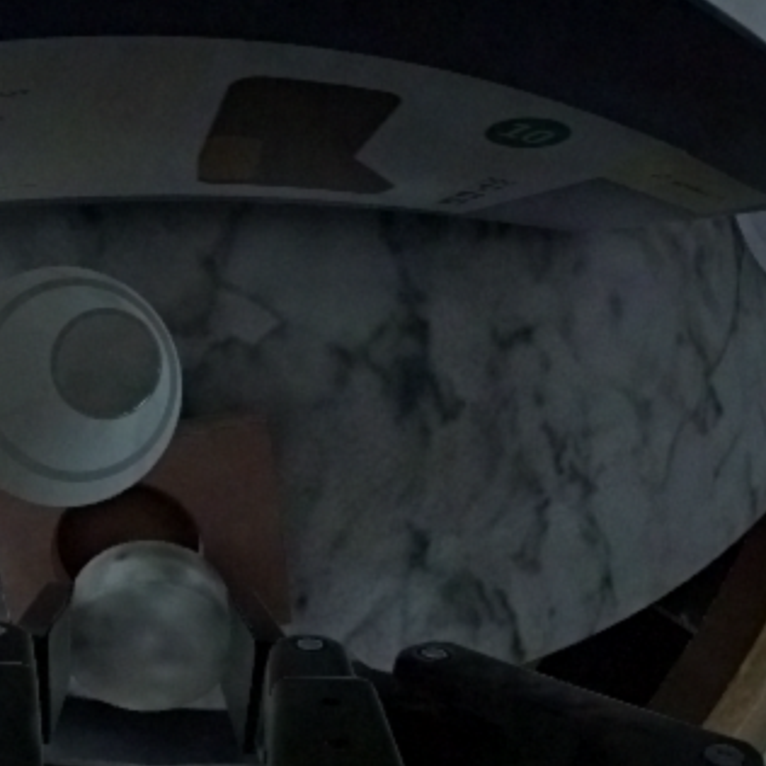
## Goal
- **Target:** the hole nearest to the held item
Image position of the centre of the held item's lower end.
[149, 608]

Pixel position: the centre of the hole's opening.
[126, 555]

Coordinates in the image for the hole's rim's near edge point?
[131, 481]

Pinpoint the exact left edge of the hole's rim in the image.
[50, 549]

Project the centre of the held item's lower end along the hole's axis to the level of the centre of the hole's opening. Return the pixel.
[149, 588]

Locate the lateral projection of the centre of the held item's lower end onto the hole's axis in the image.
[123, 573]

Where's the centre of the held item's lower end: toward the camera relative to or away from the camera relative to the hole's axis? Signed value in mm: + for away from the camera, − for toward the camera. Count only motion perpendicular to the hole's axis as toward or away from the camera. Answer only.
8.3

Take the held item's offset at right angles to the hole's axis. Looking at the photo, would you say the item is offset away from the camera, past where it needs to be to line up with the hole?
Yes

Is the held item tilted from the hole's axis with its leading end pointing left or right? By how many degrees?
0°

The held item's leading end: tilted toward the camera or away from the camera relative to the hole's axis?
toward
